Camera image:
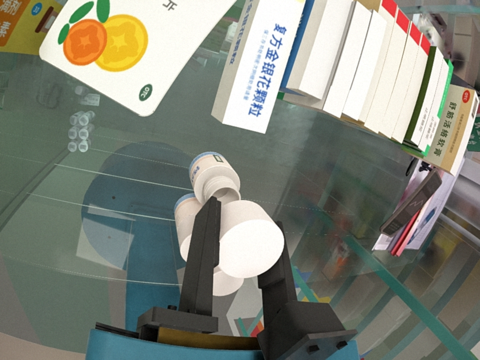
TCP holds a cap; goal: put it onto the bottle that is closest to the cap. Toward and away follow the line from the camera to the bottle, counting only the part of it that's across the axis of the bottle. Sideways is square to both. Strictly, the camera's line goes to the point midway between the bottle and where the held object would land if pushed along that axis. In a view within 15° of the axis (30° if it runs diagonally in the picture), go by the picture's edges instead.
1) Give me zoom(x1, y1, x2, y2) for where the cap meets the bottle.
zoom(180, 170, 310, 300)
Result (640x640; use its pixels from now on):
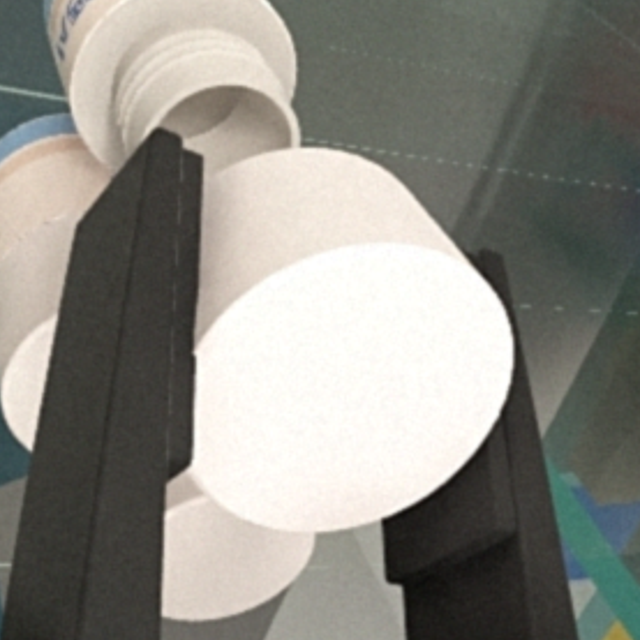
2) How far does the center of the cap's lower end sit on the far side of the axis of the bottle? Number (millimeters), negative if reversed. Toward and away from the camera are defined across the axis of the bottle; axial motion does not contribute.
0.6
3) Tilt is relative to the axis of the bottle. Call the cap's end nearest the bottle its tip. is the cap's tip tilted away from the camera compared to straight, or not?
yes
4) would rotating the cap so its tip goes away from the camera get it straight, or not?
no
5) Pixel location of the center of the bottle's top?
(220, 152)
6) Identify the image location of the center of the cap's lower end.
(288, 287)
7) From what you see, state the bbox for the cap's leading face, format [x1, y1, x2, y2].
[135, 146, 430, 411]
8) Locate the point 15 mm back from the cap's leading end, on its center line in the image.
(322, 349)
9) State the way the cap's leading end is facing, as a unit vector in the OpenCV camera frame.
[-0.28, -0.32, 0.90]
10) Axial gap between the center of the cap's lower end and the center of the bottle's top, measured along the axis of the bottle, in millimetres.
35.3 mm
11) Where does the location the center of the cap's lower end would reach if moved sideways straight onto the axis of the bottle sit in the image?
(290, 282)
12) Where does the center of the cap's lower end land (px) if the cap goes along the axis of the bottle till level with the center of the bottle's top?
(218, 156)
